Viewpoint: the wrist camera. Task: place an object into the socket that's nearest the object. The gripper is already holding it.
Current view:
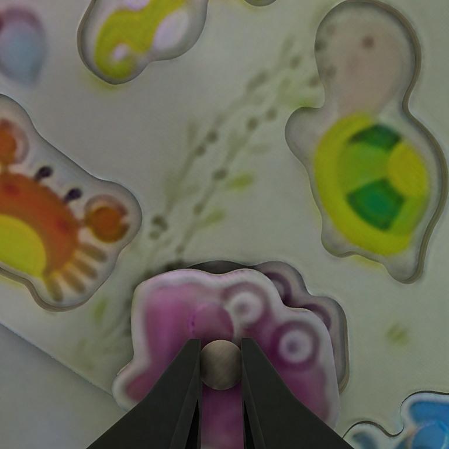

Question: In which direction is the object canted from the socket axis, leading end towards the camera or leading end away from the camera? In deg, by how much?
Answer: 14° away

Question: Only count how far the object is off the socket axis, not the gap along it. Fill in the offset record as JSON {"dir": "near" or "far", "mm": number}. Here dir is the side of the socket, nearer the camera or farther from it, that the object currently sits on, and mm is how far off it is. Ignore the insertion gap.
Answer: {"dir": "near", "mm": 3.0}

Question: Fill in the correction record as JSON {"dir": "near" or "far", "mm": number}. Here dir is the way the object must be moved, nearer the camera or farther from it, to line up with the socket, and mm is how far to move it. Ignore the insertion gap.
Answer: {"dir": "far", "mm": 3.0}

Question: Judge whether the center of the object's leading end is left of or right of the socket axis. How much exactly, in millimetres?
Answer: 9.0 mm left

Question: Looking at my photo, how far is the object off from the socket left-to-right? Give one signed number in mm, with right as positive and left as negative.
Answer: -9.0 mm
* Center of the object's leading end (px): (228, 363)
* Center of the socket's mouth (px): (255, 343)
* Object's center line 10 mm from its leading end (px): (229, 376)
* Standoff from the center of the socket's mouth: 13.3 mm
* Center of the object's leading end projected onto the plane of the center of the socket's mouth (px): (225, 339)
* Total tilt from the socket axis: 14°
